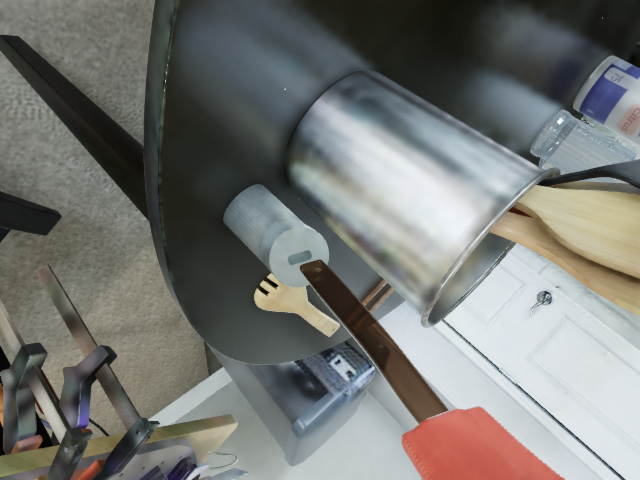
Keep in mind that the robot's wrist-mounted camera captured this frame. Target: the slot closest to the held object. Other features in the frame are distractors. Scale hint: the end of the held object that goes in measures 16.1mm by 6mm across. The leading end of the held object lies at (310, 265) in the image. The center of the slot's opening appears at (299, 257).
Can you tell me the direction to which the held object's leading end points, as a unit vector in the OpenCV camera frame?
[-0.27, -0.25, 0.93]

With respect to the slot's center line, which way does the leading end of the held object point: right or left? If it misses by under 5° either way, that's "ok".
ok

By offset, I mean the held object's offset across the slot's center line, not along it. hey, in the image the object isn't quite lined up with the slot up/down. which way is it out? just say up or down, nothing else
down

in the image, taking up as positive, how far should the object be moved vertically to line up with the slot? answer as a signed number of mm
+3 mm

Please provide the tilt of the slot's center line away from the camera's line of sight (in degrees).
21

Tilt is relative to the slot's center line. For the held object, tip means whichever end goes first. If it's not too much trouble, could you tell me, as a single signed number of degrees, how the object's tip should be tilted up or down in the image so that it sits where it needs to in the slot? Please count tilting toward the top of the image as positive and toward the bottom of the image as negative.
-2°

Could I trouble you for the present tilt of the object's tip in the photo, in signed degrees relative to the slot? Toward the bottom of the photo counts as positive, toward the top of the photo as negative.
-2°

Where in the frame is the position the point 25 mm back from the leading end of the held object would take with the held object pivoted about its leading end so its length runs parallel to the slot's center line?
(322, 275)

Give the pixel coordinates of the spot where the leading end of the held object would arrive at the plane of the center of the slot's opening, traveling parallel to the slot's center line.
(305, 260)

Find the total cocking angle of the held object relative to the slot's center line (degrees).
3
